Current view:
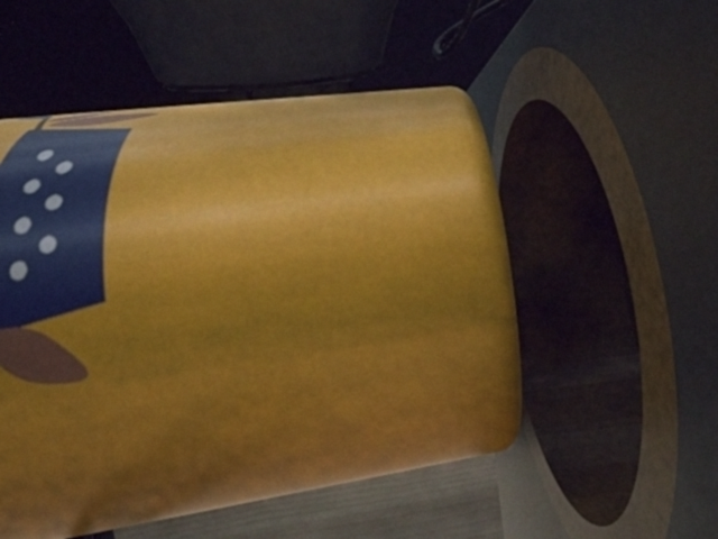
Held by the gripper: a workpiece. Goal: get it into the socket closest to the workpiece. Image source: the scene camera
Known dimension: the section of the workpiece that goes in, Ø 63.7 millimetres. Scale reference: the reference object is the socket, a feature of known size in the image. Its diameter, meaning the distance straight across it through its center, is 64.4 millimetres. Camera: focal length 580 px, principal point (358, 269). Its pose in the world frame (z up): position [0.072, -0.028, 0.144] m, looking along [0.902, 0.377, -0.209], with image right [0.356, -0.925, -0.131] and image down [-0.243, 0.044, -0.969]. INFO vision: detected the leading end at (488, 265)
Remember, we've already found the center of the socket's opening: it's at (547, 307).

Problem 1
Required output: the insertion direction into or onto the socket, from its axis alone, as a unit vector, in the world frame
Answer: [0.36, -0.93, 0.00]
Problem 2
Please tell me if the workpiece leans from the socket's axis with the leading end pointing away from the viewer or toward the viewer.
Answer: Toward
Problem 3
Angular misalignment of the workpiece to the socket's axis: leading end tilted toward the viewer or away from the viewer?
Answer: Toward
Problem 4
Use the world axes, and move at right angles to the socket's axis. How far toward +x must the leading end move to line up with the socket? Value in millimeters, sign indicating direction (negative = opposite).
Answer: -5.7
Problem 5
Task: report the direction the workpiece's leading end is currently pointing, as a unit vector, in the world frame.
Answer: [0.27, -0.96, 0.03]
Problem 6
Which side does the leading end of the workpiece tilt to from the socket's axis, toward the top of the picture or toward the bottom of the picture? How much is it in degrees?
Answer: 0 degrees
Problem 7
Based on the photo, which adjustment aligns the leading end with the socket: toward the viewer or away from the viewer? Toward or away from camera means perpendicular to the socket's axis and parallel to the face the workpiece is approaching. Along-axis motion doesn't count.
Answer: Toward
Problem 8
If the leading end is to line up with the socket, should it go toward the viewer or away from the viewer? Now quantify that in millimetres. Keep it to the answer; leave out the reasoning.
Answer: Toward, 4.1 mm
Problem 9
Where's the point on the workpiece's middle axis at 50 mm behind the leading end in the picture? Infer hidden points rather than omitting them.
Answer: (205, 304)
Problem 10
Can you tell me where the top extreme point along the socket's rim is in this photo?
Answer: (518, 111)
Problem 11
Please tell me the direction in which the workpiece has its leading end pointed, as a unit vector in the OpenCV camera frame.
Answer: [0.98, -0.14, -0.12]
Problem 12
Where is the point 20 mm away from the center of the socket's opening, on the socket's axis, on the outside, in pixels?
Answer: (422, 323)
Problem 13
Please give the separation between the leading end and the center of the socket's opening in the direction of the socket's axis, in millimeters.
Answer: 7.5 mm
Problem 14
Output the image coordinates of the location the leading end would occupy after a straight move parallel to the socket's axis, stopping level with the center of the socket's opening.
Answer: (533, 260)
